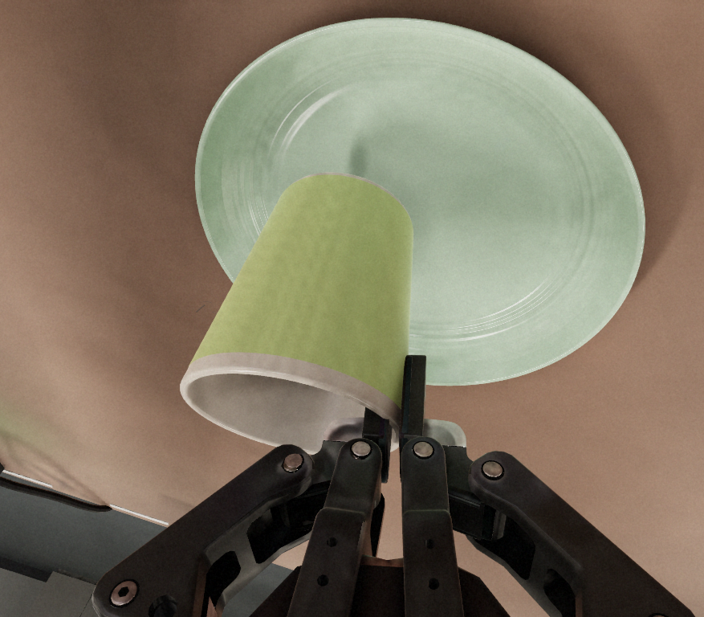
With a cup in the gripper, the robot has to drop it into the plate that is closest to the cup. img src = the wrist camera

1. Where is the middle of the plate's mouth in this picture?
(402, 254)
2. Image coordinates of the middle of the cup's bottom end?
(346, 219)
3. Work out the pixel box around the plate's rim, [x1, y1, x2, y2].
[200, 28, 637, 383]
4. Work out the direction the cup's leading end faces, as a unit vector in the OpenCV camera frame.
[0.18, -0.84, 0.51]
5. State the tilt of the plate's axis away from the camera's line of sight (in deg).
42 deg
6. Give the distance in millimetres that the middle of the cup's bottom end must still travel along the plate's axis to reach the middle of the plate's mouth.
8.9 mm
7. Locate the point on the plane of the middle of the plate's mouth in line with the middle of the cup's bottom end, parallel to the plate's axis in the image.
(352, 206)
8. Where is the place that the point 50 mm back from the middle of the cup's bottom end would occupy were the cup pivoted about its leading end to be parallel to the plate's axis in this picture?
(309, 302)
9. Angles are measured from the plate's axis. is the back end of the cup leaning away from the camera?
yes
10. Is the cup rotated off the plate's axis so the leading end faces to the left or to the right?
Left
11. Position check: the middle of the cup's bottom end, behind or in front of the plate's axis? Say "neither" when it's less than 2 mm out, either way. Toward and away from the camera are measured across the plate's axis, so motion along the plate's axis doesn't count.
In front
